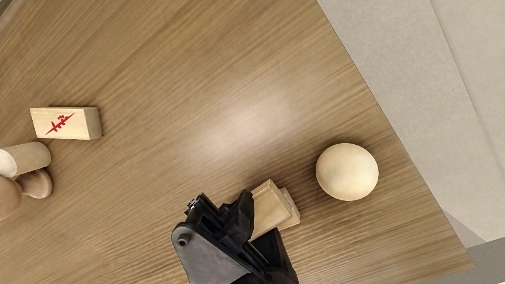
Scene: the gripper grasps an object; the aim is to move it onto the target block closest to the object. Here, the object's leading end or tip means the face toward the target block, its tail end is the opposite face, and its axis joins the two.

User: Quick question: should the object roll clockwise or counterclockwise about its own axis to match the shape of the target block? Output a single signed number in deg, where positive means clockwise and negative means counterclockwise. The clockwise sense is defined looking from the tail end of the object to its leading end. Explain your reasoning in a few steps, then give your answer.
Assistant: Across its leading end, its midline runs from (241, 197) to (262, 224)
Matched to the target block, that would run from (243, 196) to (260, 225)
So it's rolled about 8° counterclockwise
Answer: 8
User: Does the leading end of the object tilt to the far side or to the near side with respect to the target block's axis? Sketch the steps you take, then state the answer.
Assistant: Leading end at (252, 211)
10 mm back along its center line: (250, 218)
If it were straight, that would be at (249, 218)
The difference has a component of 0.4 px to the near side
At about 1.1 px/mm, that's 0.4 / 1.1 = 0.4 mm
Its tail end leans asin(0.4 / 10) = 2° that way, so its leading end points to the far side
Answer: far side
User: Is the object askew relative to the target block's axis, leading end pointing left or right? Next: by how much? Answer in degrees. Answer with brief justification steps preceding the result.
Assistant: Leading end at (252, 211)
10 mm back along its center line: (250, 218)
If it were straight, that would be at (249, 218)
The difference has a component of 0.2 px right
At about 1.29 px/mm, that's 0.2 / 1.29 = 0.2 mm
Its tail end leans asin(0.2 / 10) = 1° that way, so its leading end points left
Answer: 1 degree left
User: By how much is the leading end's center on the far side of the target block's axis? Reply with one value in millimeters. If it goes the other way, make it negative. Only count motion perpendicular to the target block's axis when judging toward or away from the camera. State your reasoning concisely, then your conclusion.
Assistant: Leading end at (252, 211), target block at (247, 226)
Gap along the axis ≈ 8.8 mm
Pushed straight on, it lands at (253, 205)
Its miss has a component of 22.1 px to the near side
Scale that way ≈ 0.97 px/mm
Offset = 22.1 / 0.97 = 22.8 mm
Answer: -22.8
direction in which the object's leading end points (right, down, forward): [0.15, -0.21, 0.97]
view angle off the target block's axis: 39 degrees
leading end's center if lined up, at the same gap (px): (245, 233)
